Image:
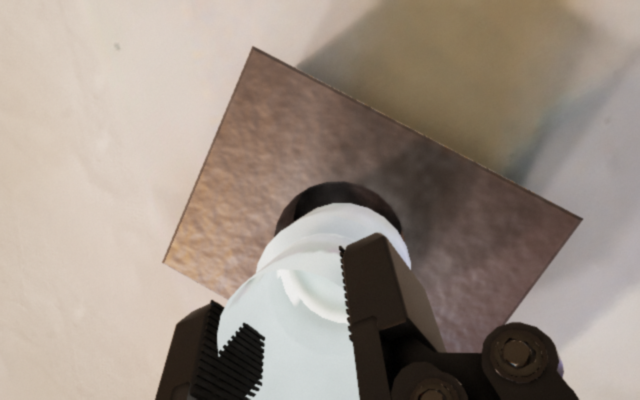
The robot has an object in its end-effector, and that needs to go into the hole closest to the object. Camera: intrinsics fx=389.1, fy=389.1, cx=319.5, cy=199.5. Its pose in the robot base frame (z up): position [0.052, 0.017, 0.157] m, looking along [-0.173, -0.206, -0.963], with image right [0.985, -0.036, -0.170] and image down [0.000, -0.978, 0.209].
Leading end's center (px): x=344, y=267
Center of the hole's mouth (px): x=337, y=248
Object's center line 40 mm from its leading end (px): x=303, y=340
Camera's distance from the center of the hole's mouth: 11.5 cm
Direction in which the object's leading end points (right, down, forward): [0.25, -0.17, 0.95]
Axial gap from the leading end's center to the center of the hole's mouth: 0.48 cm
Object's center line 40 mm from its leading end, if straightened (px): x=320, y=349
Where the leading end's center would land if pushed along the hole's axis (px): x=345, y=261
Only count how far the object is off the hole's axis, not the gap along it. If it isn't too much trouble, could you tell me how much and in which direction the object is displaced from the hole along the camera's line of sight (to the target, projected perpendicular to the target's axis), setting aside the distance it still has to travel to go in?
3.0 mm away from the camera
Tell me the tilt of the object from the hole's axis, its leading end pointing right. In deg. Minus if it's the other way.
5.0
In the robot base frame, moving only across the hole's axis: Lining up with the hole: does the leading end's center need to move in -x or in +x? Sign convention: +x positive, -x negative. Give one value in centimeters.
-0.25
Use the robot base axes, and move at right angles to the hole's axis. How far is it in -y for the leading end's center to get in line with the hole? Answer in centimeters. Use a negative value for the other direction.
-0.40
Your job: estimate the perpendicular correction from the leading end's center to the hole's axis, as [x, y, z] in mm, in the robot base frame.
[-2.5, 4.0, 0.0]
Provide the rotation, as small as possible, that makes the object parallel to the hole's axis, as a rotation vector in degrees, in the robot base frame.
[2, 5, 0]
